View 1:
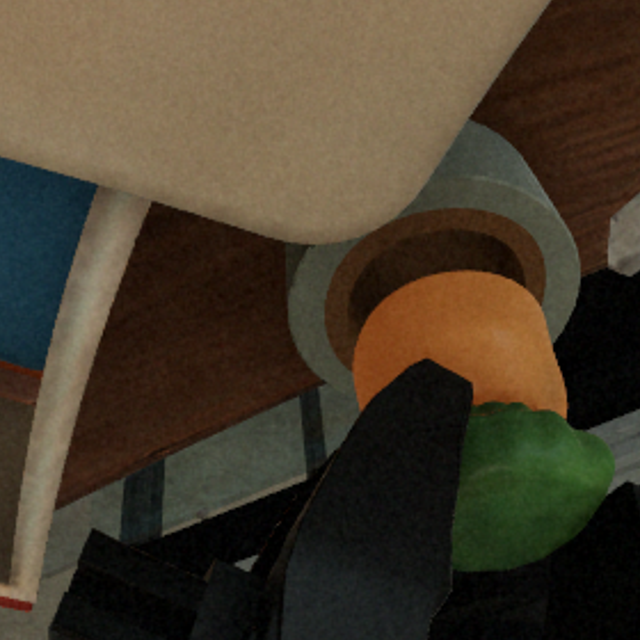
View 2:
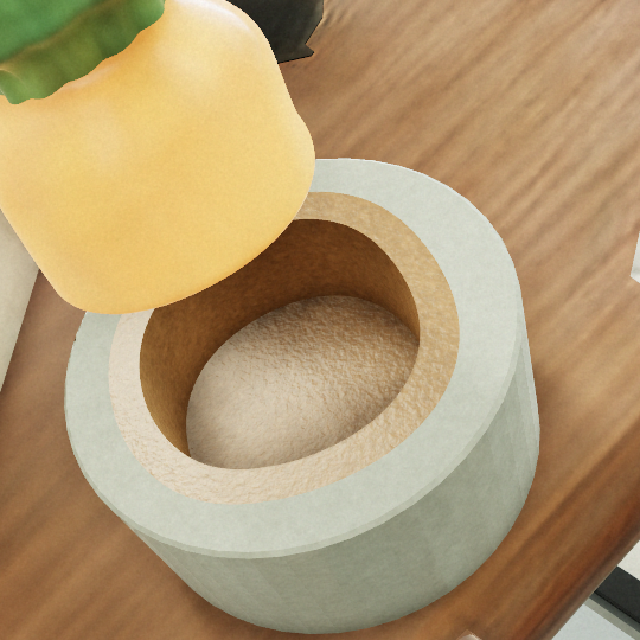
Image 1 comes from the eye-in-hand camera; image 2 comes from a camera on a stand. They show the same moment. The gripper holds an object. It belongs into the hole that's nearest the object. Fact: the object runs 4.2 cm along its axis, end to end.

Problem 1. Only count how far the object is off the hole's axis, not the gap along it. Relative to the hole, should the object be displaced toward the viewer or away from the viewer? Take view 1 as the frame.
Away from the viewer

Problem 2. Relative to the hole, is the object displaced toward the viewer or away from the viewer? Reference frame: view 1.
Toward the viewer

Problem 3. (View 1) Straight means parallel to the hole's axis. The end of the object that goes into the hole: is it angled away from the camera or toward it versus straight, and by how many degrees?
Away from the camera, 9°

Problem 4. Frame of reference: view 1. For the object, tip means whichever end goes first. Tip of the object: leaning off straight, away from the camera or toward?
Away
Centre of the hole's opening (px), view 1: (439, 308)
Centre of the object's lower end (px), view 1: (453, 359)
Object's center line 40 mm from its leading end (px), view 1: (506, 515)
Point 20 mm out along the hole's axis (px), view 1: (459, 370)
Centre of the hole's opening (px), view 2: (272, 337)
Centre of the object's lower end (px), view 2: (178, 203)
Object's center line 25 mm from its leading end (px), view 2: (79, 35)
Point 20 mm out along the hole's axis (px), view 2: (226, 249)
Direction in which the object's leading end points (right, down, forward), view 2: [0.45, 0.56, 0.69]
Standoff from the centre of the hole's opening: 23.9 mm
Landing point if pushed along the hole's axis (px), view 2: (238, 310)
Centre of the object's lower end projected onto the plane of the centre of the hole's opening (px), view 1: (429, 282)

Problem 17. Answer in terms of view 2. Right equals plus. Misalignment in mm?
-2.5 mm

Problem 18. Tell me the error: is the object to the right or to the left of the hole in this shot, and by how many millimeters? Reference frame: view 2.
To the left, 2.5 millimeters
